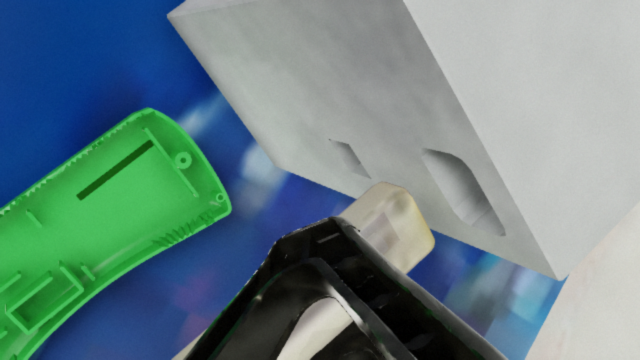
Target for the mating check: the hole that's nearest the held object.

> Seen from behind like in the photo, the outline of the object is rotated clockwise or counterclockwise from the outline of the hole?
clockwise
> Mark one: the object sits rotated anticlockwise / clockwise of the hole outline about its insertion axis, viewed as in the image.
clockwise
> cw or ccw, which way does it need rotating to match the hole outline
ccw
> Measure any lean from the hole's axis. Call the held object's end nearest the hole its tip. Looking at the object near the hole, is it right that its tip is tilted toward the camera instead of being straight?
No
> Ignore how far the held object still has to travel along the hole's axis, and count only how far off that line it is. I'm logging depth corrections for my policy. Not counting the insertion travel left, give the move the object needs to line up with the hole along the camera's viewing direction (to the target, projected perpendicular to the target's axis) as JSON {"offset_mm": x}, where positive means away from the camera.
{"offset_mm": -5.8}
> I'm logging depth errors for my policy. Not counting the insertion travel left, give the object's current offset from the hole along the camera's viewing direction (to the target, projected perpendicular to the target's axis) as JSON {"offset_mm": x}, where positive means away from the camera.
{"offset_mm": 5.8}
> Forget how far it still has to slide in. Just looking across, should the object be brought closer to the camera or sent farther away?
closer
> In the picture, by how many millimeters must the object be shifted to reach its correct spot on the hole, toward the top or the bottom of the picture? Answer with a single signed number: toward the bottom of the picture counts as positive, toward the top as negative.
+3.8 mm
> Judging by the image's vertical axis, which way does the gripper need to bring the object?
Down
